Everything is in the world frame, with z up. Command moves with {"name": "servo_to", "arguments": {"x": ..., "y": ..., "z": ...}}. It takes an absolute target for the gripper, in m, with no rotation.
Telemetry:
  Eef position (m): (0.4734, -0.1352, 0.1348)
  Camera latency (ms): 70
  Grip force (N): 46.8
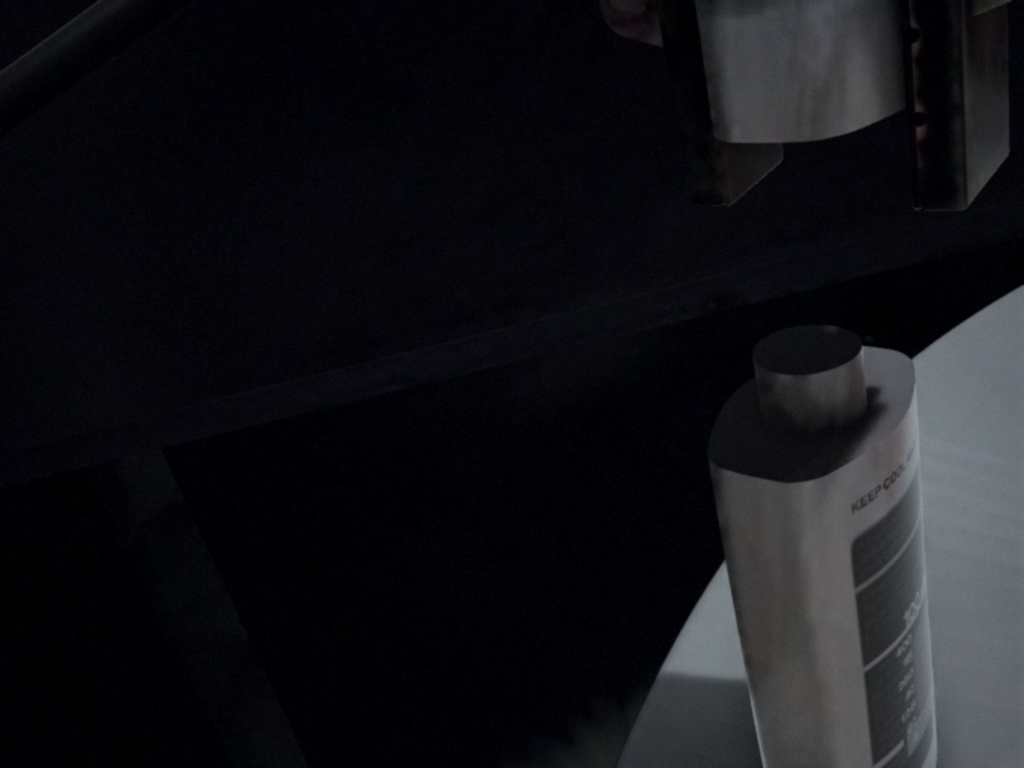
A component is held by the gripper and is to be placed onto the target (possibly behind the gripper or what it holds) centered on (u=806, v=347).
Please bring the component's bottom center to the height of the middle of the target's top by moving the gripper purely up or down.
{"name": "servo_to", "arguments": {"x": 0.4734, "y": -0.1352, "z": 0.0926}}
